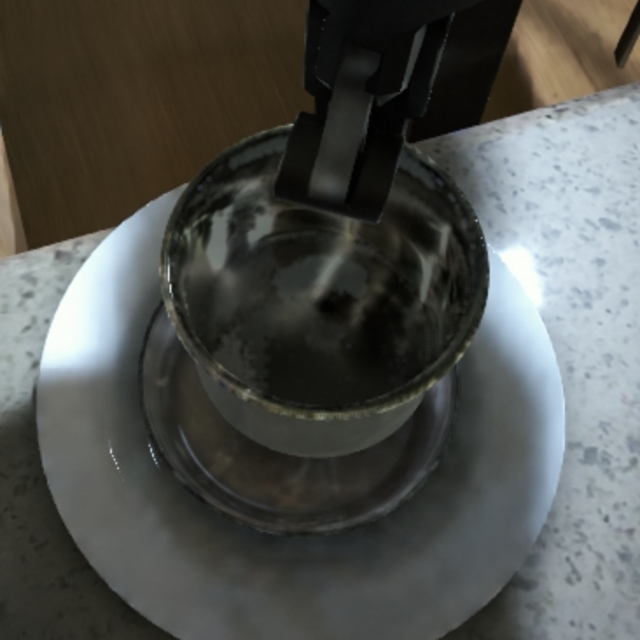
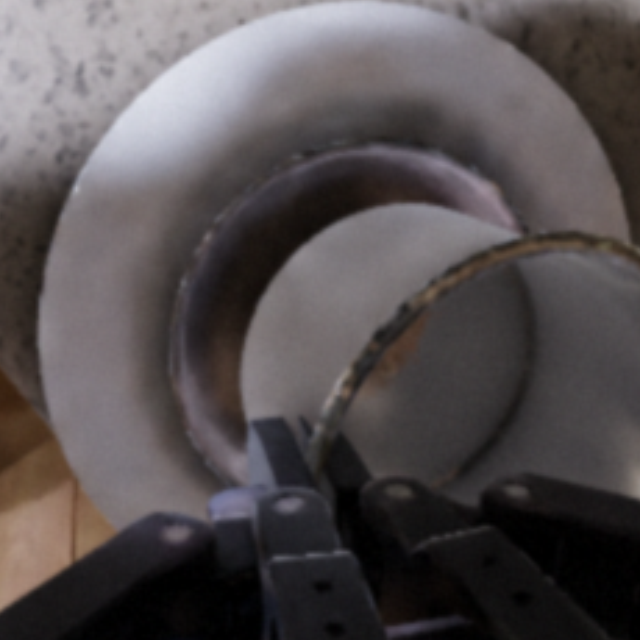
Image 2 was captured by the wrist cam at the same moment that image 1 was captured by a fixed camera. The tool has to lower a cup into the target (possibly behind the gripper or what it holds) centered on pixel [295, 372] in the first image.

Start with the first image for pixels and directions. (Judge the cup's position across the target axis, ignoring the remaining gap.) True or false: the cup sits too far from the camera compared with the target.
True
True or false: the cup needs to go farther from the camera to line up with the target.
False
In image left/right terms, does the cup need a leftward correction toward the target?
Yes
